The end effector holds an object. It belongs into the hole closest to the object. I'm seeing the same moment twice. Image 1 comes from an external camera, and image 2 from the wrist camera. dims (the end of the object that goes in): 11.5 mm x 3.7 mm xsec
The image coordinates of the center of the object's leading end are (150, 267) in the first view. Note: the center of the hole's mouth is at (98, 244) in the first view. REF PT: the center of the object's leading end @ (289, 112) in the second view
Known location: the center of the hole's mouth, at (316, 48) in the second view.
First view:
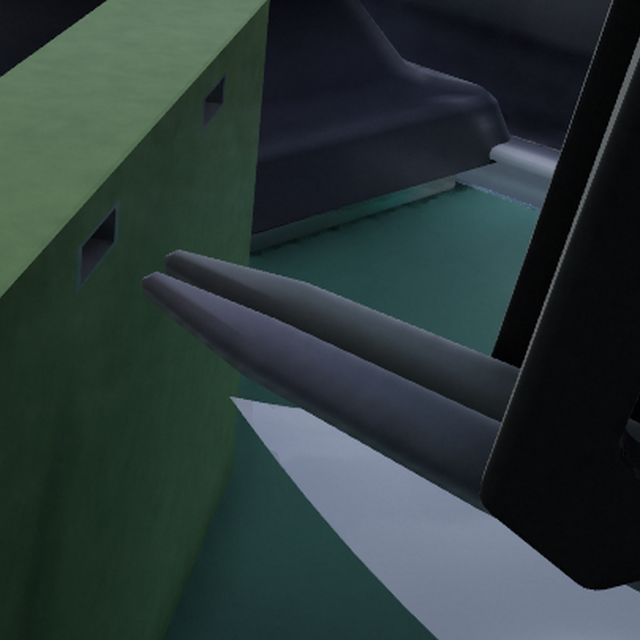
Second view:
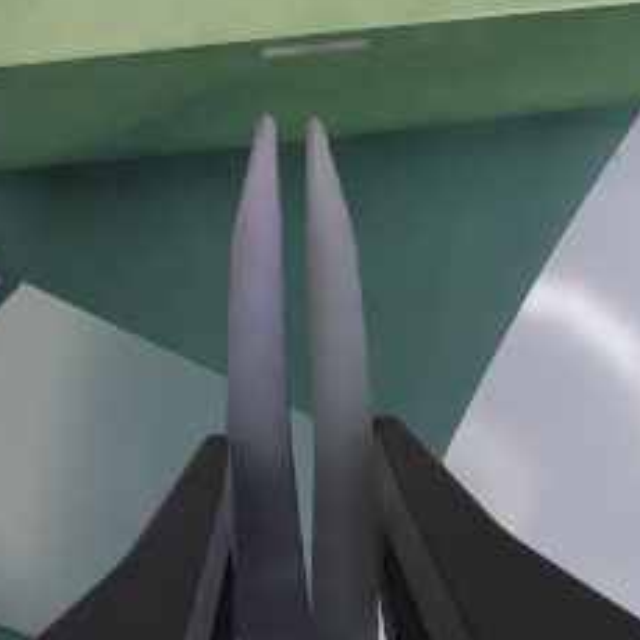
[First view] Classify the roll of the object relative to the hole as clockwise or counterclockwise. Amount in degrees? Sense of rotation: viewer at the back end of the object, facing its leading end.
8 deg counterclockwise
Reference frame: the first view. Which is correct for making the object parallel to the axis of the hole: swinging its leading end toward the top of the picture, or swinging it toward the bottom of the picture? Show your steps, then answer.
Leading end at (150, 267)
30 mm back along its center line: (406, 391)
If it were straight, that would be at (429, 311)
The difference has a component of 82.4 px toward the bottom of the picture
At about 9.74 px/mm, that's 82.4 / 9.74 = 8.5 mm
Its back end leans asin(8.5 / 30) = 16° that way, so its leading end points toward the top of the picture
Answer: down
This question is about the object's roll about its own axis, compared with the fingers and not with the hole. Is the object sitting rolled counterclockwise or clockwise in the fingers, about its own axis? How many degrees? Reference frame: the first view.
7 deg counterclockwise
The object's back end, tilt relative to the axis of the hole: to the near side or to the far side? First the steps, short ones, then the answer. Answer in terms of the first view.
If it were straight, the object would be seen about 77° from end-on
It's seen about 81° from end-on
Its back end leans 81 - 77 = 4° to the far side, so its leading end points to the near side
Answer: far side
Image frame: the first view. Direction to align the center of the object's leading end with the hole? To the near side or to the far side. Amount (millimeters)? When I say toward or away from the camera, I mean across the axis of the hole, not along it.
3.5 mm to the far side
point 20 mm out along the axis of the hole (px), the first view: (275, 272)
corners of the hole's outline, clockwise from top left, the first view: (115, 206), (114, 242), (80, 285), (82, 247)
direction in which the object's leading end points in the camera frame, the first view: [-0.90, -0.41, 0.15]
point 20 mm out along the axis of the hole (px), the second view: (337, 223)
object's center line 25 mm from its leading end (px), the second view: (296, 322)
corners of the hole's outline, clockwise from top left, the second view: (262, 49), (371, 38), (367, 47), (263, 57)
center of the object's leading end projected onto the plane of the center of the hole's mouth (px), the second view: (282, 51)
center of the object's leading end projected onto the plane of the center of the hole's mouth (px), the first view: (87, 258)
